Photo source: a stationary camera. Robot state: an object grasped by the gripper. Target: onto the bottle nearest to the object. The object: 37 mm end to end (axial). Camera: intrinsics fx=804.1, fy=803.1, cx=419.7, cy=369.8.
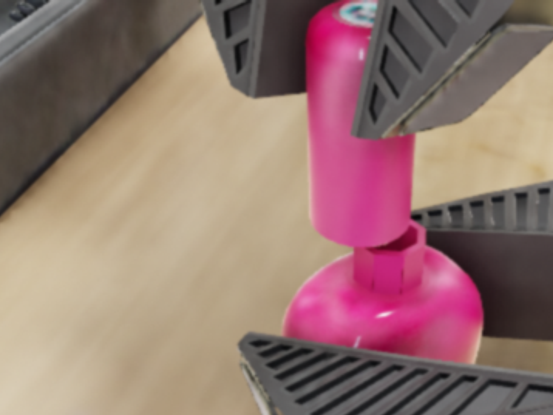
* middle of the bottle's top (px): [390, 234]
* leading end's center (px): [360, 219]
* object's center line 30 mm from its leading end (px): [363, 56]
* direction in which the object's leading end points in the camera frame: [-0.07, 0.70, 0.71]
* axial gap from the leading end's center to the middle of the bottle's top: 1.6 mm
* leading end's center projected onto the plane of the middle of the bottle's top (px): [360, 227]

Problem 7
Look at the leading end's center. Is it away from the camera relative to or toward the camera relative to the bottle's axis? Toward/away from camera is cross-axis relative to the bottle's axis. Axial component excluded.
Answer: away

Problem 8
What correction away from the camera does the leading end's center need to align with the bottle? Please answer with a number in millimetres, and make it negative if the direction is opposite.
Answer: -1.8
